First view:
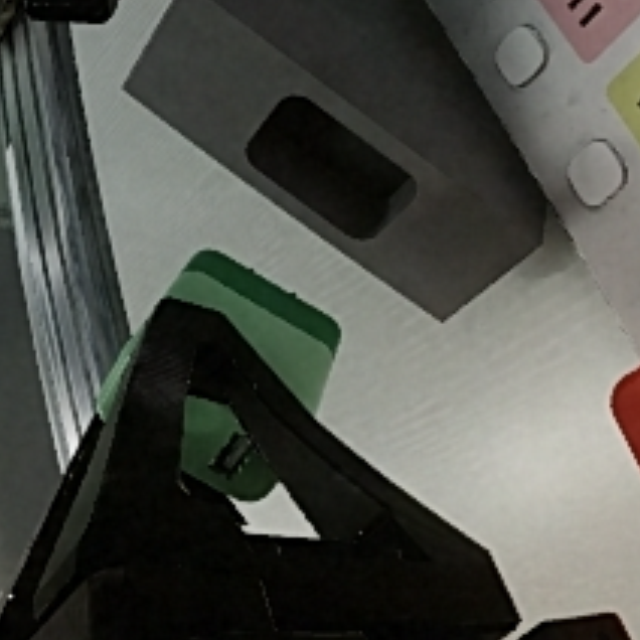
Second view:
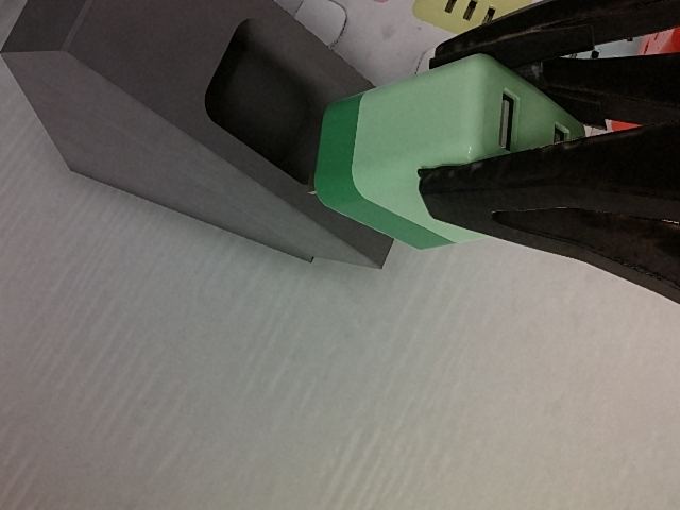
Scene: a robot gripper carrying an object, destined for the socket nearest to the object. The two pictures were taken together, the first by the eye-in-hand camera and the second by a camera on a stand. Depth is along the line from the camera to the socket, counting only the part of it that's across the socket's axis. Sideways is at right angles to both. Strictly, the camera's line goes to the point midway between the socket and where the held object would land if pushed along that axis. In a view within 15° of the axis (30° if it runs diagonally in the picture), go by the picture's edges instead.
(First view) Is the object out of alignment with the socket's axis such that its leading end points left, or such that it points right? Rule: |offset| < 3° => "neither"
neither
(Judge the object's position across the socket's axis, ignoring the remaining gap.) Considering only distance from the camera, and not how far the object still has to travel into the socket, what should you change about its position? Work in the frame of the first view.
Move it closer to the camera
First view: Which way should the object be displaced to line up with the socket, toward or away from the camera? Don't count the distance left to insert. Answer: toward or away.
toward
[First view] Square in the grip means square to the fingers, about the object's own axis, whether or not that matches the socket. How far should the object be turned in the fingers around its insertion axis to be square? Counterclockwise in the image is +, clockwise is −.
-2°
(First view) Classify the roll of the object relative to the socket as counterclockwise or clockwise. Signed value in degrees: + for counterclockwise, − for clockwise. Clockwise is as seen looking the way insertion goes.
8
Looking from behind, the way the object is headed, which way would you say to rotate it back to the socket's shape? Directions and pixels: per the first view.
Clockwise.
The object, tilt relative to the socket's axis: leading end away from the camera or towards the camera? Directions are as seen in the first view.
Away
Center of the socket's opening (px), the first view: (329, 171)
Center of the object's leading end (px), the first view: (269, 287)
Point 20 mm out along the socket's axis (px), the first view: (306, 215)
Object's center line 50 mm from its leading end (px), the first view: (211, 400)
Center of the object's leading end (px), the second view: (328, 191)
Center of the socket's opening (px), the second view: (281, 104)
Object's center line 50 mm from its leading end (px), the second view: (490, 149)
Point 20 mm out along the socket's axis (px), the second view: (330, 105)
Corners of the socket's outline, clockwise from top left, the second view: (246, 8), (357, 98), (314, 193), (196, 110)
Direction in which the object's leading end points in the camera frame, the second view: [-0.70, 0.14, 0.70]
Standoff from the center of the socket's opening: 27.8 mm
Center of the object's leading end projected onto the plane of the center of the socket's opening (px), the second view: (260, 183)
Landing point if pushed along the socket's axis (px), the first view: (302, 224)
